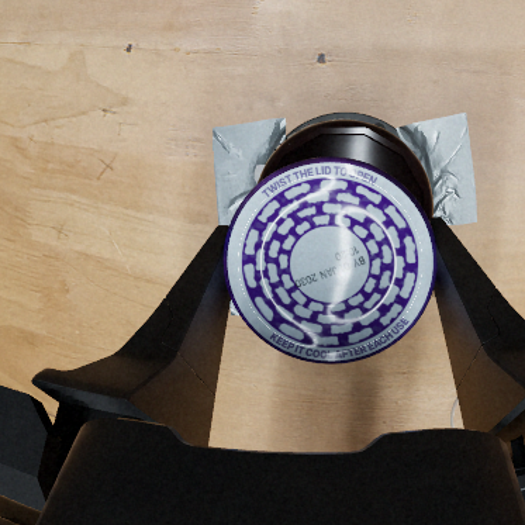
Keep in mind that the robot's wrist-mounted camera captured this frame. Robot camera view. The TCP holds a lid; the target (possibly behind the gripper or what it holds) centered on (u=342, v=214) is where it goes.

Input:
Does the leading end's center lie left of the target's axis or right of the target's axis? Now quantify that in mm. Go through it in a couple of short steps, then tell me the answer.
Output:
Leading end at (330, 260), target at (342, 214)
Gap along the axis ≈ 7.1 mm
Pushed straight on, it lands at (331, 256)
Its miss has a component of 11.3 px left
Scale that way ≈ 3.01 px/mm
Offset = 11.3 / 3.01 = 3.8 mm
Answer: Left, 3.8 mm

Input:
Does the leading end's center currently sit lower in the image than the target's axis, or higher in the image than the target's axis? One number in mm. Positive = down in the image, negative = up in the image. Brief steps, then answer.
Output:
Leading end at (330, 260), target at (342, 214)
Gap along the axis ≈ 7.1 mm
Pushed straight on, it lands at (331, 256)
Its miss has a component of 41.6 px down in the image
Scale that way ≈ 2.94 px/mm
Offset = 41.6 / 2.94 = 14.1 mm
Answer: 14.1

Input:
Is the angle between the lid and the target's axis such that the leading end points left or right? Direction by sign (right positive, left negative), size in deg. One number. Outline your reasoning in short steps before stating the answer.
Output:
Leading end at (330, 260)
10 mm back along its center line: (329, 265)
If it were straight, that would be at (329, 266)
The difference has a component of 0.2 px right
At about 3.38 px/mm, that's 0.2 / 3.38 = 0.1 mm
Its back end leans asin(0.1 / 10) = 1° that way, so its leading end points left
Answer: -1
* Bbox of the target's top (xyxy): [255, 127, 430, 299]
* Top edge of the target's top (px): (342, 125)
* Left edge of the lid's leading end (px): (227, 256)
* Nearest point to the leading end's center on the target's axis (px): (342, 216)
